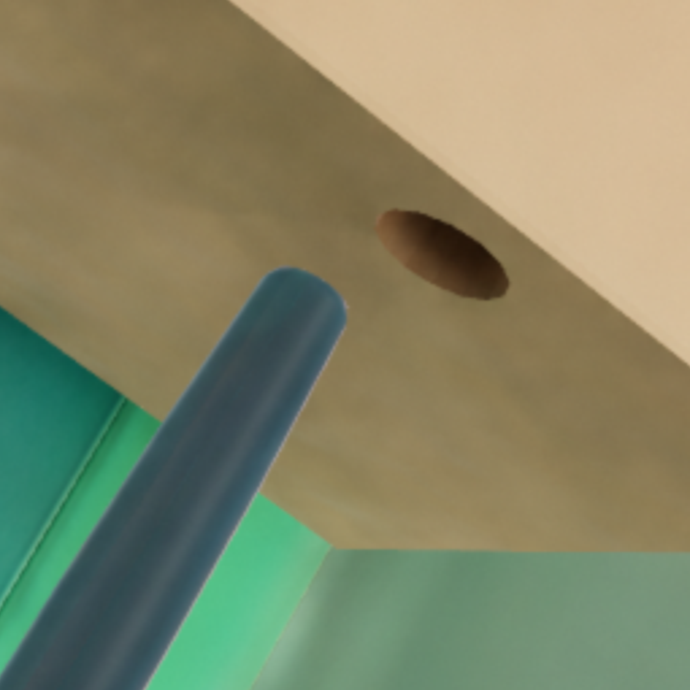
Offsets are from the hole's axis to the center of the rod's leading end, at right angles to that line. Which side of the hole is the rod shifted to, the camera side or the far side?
The camera side, 4.5 mm.
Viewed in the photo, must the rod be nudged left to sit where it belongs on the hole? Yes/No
No
